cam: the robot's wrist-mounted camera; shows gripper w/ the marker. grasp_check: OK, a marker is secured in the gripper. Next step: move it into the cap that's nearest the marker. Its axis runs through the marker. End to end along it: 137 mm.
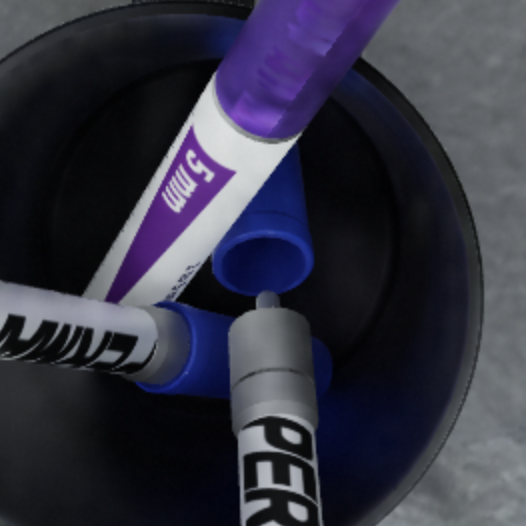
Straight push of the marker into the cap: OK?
Yes. It's lined up and straight, so guide it straight in.

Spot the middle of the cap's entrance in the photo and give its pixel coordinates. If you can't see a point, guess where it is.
(263, 265)

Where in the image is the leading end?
(267, 292)

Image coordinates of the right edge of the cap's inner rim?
(306, 261)

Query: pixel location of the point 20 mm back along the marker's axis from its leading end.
(273, 397)

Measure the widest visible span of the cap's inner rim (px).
86 px

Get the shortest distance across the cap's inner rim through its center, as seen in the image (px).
56 px

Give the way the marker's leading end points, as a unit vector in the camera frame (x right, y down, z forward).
[-0.12, -0.72, 0.69]

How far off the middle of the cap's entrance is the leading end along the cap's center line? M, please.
0.0059 m

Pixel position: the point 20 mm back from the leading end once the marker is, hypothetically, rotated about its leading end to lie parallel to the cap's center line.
(275, 395)

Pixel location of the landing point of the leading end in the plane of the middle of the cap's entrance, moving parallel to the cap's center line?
(265, 265)
